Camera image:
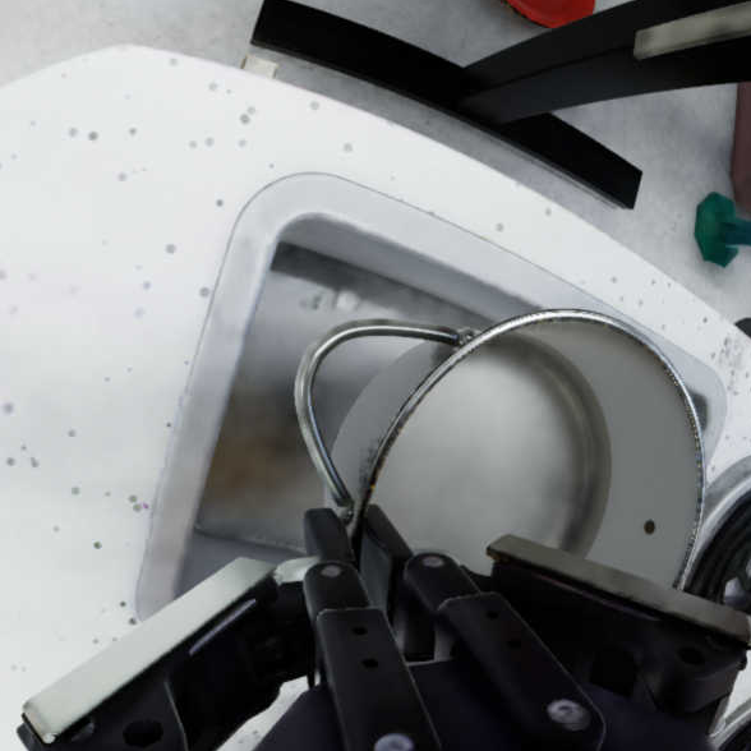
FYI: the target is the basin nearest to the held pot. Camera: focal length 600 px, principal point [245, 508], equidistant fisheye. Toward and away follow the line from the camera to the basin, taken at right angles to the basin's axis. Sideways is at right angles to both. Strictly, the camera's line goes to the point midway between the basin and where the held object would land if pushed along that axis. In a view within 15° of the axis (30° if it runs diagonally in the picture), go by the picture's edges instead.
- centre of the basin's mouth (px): [489, 503]
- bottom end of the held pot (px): [467, 485]
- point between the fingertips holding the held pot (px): [343, 535]
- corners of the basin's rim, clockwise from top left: [286, 202], [717, 405], [579, 675], [162, 625]
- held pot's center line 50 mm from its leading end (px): [540, 528]
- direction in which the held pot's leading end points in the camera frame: [-0.12, -0.29, 0.95]
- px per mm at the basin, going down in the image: 2.5
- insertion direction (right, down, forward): [-0.13, -0.43, 0.89]
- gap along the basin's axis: 7.7 mm
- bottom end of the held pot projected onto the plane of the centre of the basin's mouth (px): [458, 477]

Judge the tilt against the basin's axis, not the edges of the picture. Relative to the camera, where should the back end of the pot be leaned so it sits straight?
Away from the camera

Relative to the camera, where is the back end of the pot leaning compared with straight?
Toward the camera

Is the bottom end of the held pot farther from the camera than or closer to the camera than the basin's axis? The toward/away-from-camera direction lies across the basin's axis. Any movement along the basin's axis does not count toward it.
closer

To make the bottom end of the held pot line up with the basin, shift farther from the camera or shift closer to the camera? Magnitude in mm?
farther, 20.2 mm

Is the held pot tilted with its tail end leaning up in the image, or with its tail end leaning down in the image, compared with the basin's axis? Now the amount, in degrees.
up, 6°

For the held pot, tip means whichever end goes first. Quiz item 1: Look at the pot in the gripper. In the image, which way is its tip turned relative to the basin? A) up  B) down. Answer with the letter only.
B
